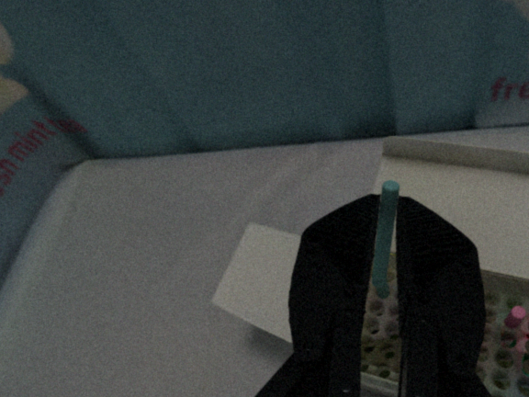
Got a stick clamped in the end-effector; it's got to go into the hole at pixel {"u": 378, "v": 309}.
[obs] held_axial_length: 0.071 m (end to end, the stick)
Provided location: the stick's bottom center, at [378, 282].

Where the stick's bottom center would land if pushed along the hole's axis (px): [382, 299]
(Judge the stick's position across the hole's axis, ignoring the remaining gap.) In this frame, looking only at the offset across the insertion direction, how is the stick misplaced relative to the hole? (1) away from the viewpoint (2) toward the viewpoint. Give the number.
1
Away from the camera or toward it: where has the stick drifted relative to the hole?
Away from it
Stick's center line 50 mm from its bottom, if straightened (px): [368, 240]
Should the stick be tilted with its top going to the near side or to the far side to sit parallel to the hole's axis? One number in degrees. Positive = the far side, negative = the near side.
-12.6
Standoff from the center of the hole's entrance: 0.0276 m
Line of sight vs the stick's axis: 39.5°
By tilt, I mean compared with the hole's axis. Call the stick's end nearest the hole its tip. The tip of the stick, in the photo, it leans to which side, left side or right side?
left
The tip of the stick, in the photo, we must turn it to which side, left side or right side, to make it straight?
right
